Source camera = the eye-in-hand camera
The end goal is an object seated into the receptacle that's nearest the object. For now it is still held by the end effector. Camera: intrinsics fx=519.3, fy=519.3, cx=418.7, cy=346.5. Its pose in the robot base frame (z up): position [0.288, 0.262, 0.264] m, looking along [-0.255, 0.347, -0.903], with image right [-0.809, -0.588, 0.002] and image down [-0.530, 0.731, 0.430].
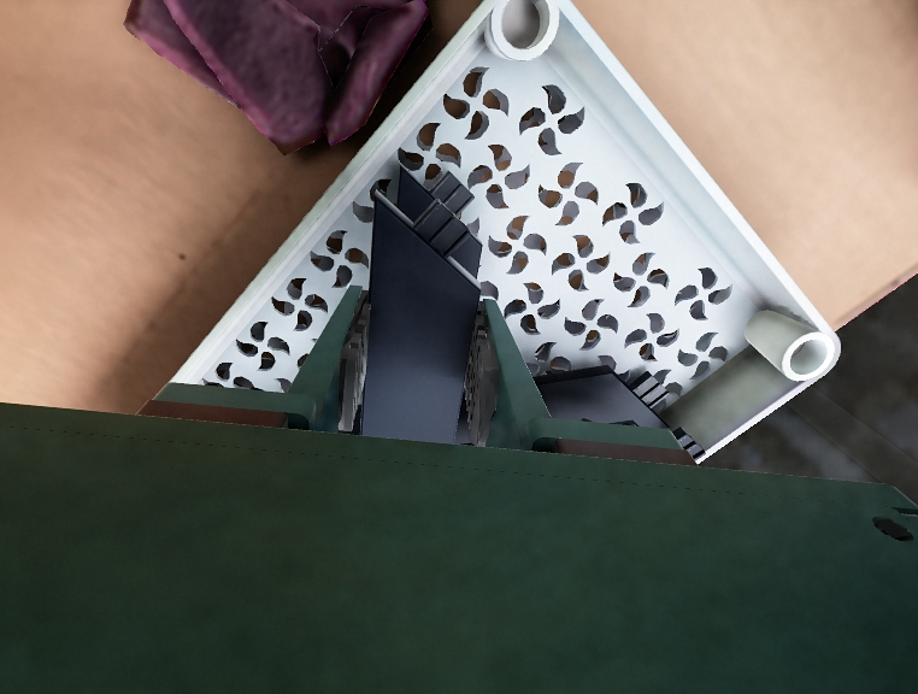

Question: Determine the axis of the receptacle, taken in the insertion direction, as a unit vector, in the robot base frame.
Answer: [0.00, 0.00, -1.00]
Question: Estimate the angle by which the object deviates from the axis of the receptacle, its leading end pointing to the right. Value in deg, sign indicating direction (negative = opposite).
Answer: 1
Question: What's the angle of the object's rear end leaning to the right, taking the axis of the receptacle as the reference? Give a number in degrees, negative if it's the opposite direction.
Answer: -1
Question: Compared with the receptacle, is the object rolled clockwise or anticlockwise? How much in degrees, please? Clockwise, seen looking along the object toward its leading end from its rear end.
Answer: 0 deg
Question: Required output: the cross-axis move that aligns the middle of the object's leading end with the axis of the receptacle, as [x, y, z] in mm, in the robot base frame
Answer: [0.6, -1.5, 0.0]
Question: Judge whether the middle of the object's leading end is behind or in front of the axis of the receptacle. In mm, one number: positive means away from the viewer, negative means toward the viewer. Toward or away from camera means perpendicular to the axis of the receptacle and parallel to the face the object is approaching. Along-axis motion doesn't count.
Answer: 1.6
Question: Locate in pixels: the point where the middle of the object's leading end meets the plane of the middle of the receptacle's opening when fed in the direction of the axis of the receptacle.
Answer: (403, 464)
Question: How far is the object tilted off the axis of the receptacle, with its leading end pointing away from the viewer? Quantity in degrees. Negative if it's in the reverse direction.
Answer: -5
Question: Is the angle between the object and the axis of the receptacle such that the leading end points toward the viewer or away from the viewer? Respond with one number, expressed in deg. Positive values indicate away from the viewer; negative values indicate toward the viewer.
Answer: -5
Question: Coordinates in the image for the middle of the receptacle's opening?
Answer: (404, 460)
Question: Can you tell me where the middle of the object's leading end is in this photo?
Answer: (402, 482)
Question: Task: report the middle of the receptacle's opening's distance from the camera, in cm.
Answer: 21.0 cm
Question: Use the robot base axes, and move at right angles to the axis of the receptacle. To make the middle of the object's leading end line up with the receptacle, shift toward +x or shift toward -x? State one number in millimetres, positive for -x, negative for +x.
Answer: -0.6
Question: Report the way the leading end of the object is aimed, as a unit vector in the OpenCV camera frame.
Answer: [0.01, -0.50, 0.86]
